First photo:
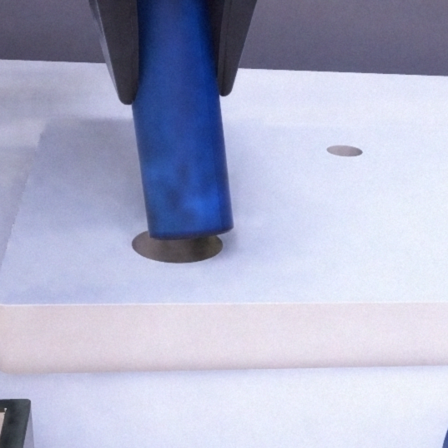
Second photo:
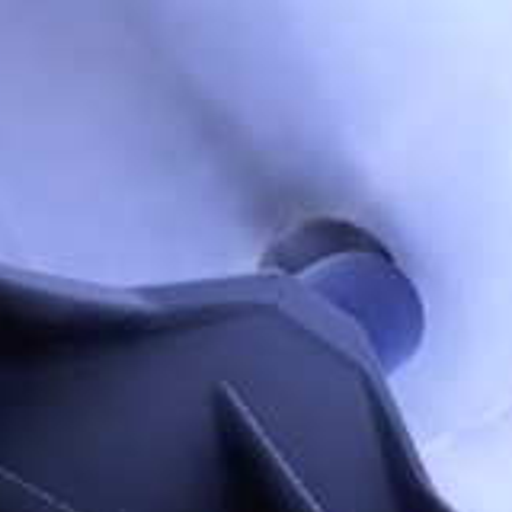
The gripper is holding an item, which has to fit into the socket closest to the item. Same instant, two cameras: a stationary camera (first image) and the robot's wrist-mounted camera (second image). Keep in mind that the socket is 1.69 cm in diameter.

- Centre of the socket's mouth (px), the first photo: [177, 243]
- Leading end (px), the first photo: [192, 233]
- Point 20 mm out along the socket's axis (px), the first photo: [178, 143]
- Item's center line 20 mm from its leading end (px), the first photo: [178, 125]
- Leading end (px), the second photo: [360, 316]
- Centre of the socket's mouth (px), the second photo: [327, 285]
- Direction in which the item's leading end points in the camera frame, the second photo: [0.30, 0.02, 0.96]
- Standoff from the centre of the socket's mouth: 3.8 mm
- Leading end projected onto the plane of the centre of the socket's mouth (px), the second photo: [363, 303]
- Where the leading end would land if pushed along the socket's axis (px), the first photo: [191, 252]
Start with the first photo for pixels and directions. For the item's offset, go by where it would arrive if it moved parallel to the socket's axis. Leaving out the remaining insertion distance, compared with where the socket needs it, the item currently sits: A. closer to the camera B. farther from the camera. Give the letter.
A
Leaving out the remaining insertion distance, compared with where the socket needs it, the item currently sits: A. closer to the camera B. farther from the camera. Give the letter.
A
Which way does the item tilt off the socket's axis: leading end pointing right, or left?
Right
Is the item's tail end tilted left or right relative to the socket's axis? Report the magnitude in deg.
7 degrees left
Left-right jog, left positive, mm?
2.7 mm
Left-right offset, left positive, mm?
-2.7 mm
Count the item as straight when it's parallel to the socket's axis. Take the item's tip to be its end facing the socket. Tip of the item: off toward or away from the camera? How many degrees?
Toward, 17°
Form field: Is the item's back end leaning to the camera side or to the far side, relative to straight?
The back end leans 17° to the far side.
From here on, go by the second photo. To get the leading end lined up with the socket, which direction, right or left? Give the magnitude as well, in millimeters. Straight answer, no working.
4.6 mm left
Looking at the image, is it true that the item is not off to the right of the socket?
No
